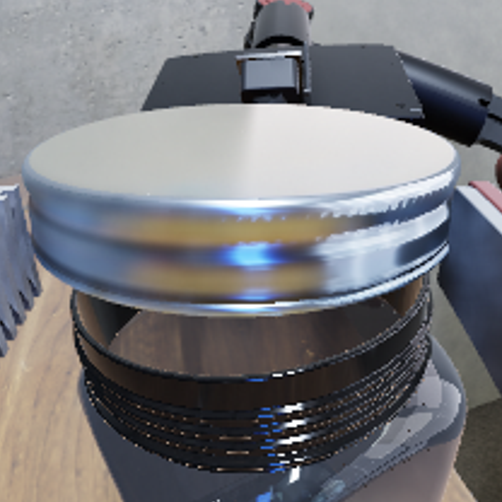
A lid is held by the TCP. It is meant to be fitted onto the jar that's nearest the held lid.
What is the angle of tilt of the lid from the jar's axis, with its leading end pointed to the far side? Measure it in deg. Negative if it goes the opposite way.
0

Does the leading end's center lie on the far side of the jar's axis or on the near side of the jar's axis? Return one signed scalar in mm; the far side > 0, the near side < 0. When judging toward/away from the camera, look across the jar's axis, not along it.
-0.2

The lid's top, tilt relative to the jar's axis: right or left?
Right

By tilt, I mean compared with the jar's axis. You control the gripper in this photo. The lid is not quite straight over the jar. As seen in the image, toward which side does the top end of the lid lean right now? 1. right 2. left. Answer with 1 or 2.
1

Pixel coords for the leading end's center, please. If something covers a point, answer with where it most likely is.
(242, 208)

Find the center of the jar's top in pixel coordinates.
(246, 260)

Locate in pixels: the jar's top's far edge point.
(240, 200)

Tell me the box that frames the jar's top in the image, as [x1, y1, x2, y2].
[68, 199, 429, 379]

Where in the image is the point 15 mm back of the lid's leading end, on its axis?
(241, 135)

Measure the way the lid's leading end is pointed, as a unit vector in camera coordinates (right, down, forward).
[0.00, 0.89, 0.46]

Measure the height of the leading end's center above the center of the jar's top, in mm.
11.8 mm

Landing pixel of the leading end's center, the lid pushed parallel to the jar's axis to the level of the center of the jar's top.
(248, 261)

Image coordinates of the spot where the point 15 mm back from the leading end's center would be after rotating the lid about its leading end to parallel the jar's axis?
(235, 135)

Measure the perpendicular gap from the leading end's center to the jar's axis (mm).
0.3 mm
